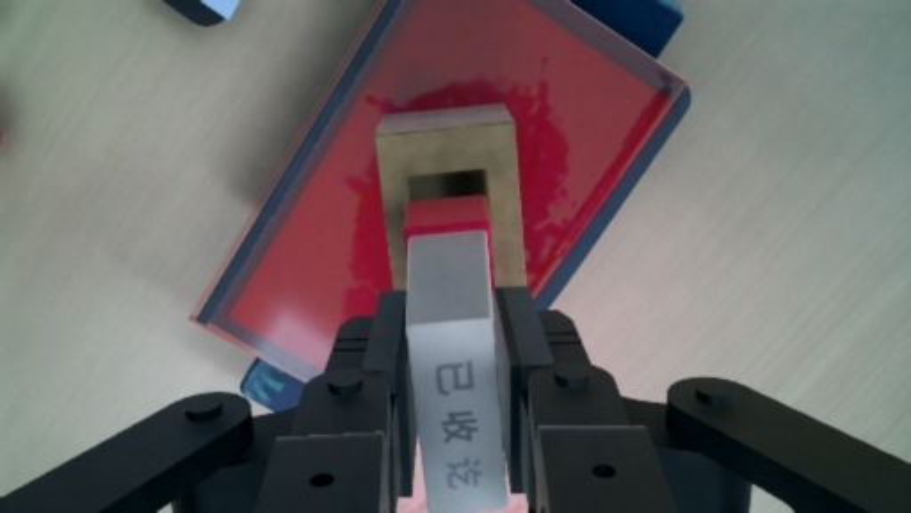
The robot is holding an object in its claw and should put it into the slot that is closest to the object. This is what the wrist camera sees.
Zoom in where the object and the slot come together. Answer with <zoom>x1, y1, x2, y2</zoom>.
<zoom>310, 130, 690, 510</zoom>
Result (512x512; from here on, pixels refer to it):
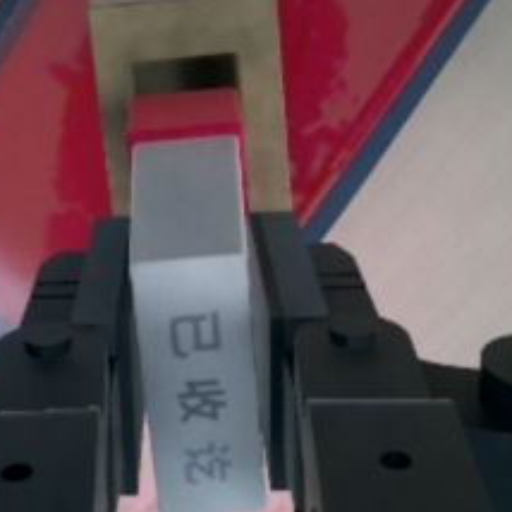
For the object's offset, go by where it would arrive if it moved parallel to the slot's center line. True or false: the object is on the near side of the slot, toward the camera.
False
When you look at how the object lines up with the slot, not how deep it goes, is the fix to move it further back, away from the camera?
No
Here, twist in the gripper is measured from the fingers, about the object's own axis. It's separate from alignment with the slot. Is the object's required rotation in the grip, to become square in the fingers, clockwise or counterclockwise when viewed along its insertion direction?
Clockwise
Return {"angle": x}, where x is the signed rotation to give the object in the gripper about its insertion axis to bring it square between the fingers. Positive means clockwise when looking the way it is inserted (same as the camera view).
{"angle": 4}
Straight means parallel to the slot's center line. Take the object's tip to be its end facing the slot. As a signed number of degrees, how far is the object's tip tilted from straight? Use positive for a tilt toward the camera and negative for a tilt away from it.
+2°
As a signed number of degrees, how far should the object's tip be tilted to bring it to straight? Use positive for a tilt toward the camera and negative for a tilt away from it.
-2°
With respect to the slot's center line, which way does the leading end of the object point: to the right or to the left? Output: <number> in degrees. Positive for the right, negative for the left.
0
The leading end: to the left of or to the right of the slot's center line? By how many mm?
0 mm
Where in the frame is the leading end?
[193, 197]
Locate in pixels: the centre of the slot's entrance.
[191, 171]
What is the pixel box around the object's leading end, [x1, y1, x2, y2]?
[130, 85, 252, 302]
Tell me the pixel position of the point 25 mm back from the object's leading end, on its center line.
[195, 256]
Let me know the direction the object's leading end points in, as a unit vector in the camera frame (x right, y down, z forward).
[-0.02, -0.33, 0.95]
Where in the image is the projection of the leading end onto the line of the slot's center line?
[192, 174]
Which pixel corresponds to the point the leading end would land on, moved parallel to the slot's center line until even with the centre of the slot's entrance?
[193, 194]
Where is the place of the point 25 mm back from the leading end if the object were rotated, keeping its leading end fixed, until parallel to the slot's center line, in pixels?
[196, 251]
